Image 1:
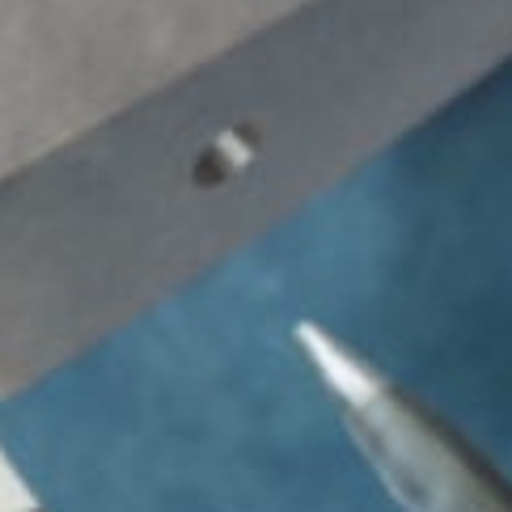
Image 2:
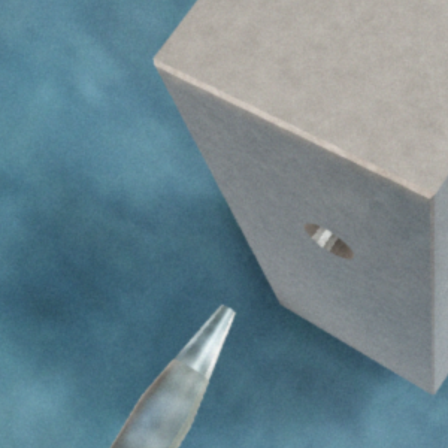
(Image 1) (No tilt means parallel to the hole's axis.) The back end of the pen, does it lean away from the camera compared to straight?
No

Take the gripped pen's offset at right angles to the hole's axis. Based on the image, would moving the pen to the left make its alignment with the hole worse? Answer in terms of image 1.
Yes

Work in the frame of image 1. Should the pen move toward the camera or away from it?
toward

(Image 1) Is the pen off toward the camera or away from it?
away
